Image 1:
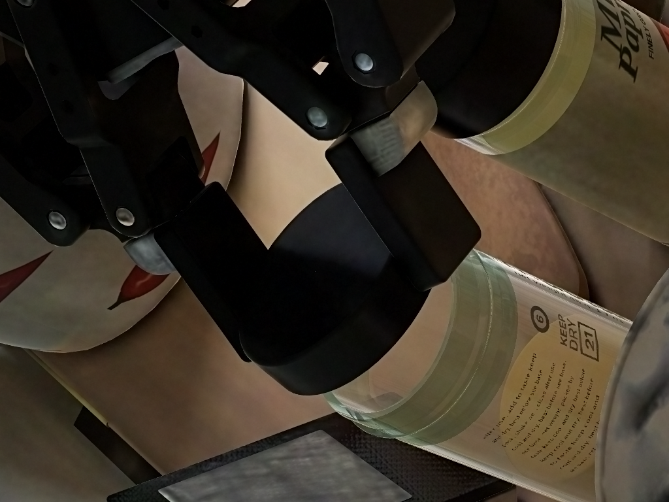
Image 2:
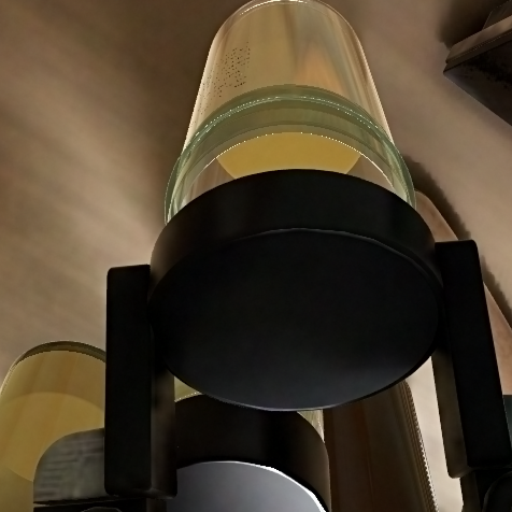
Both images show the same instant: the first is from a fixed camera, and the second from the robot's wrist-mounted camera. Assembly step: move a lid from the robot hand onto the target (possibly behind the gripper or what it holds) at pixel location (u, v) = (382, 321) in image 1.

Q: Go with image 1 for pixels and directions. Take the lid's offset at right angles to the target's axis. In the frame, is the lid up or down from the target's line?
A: It's up from the line in the frame.
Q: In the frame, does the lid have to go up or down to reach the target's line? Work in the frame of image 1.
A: It has to go down in the frame.
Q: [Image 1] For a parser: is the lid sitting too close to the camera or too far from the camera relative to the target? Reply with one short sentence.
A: It is too far from the camera.
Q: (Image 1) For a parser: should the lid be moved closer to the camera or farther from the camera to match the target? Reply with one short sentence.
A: It should be moved closer to the camera.
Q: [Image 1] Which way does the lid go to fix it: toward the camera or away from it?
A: Toward the camera, 2.0 mm.
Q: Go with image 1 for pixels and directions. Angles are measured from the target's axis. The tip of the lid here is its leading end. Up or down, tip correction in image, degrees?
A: Up 14°
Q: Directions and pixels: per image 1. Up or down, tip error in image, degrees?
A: Down 14°
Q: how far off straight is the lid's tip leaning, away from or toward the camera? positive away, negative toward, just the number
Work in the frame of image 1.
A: -9°
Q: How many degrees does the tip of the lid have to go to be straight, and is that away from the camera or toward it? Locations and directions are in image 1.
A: 9°, away from the camera
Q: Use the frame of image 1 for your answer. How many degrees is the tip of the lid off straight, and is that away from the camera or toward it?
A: 9°, toward the camera
